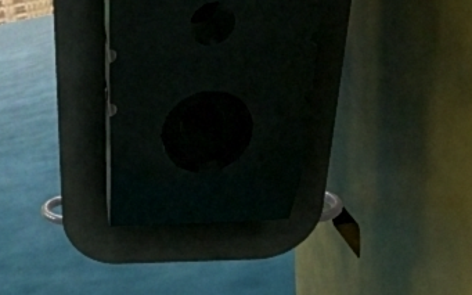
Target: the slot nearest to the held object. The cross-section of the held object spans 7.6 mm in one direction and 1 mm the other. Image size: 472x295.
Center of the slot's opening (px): (345, 224)
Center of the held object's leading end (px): (341, 202)
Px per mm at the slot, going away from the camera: 2.6
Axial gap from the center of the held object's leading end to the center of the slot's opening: 0.15 cm
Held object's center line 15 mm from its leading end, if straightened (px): (179, 223)
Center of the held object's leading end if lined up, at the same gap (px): (329, 226)
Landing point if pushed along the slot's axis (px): (358, 200)
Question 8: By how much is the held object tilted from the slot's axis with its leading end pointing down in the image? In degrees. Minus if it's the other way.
5.8
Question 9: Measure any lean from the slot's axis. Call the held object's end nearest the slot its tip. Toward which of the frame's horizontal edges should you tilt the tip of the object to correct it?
Toward the top edge
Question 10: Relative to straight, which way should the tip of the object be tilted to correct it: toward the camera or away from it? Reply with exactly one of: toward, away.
toward
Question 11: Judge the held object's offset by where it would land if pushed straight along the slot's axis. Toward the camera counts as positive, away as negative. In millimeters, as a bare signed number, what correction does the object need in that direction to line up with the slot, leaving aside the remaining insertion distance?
-5.8
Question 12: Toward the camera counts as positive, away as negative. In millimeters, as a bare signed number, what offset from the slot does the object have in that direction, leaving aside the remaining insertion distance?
5.8
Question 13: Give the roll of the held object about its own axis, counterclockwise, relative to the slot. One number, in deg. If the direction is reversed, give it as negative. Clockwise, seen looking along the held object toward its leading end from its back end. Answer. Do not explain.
-3.8
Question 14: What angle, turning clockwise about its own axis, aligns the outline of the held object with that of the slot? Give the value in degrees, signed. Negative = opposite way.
-3.8
